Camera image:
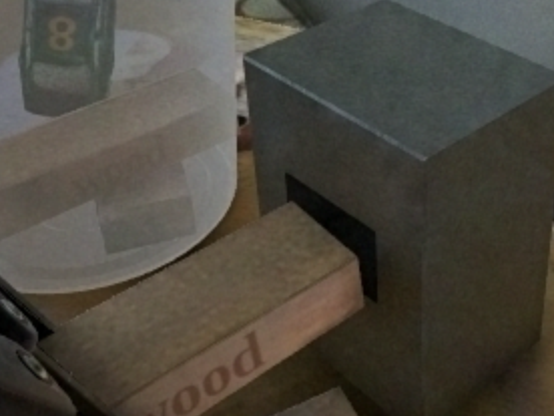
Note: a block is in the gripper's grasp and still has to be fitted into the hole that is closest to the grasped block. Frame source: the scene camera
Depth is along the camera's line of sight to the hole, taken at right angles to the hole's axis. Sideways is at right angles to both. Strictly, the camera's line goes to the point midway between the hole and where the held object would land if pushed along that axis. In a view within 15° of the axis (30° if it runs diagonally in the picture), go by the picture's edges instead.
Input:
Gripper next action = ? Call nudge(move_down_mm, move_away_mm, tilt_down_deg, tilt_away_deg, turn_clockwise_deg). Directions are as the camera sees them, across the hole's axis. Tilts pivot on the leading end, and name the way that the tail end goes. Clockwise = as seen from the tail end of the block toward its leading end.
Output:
nudge(-2.7, 4.3, 1, -7, 1)
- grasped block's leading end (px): (328, 252)
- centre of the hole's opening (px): (330, 236)
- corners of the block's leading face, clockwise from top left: (292, 199), (358, 256), (365, 307), (301, 248)
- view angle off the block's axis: 69 deg
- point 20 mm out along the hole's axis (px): (255, 281)
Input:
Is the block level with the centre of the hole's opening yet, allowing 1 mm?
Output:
no
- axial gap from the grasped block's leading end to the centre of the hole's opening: 5 mm
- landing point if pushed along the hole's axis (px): (344, 242)
